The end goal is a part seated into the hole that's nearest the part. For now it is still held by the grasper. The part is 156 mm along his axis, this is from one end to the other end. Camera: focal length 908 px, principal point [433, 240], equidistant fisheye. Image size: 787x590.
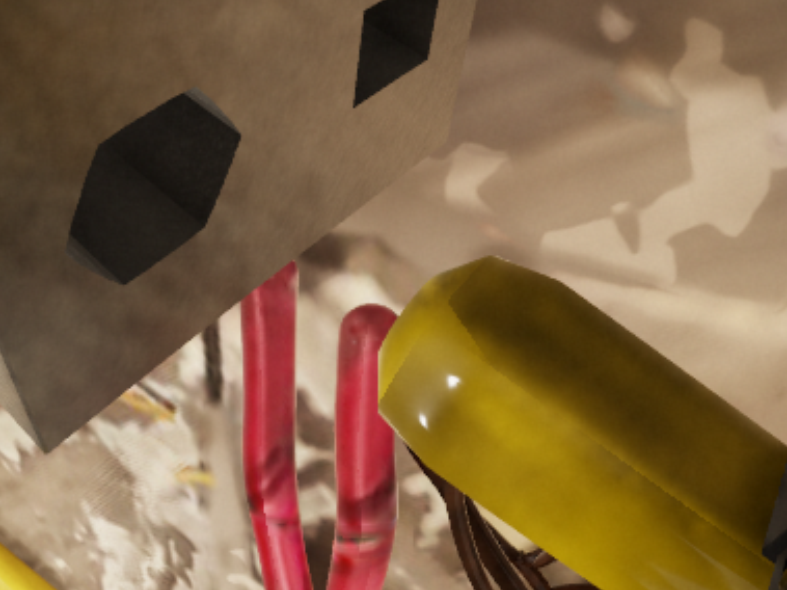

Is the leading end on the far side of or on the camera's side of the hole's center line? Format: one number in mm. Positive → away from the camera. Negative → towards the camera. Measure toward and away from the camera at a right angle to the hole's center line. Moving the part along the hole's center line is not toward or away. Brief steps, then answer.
Leading end at [409, 314], hole at [157, 190]
Gap along the axis ≈ 32.6 mm
Pushed straight in, it lands at [212, 164]
Its miss has a component of 27.7 px away from the camera
Scale that way ≈ 4.5 px/mm
Offset = 27.7 / 4.5 = 6.2 mm
=> 6.2

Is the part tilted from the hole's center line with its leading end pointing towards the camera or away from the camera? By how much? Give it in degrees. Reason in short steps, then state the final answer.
If it were straight, the part would be seen about 73° from end-on
It's seen about 81° from end-on
Its rear end leans 81 - 73 = 8° away from the camera, so its leading end points towards the camera
=> Towards, 8°
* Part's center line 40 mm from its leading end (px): [699, 524]
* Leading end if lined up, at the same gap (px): [358, 353]
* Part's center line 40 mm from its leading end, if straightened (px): [705, 531]
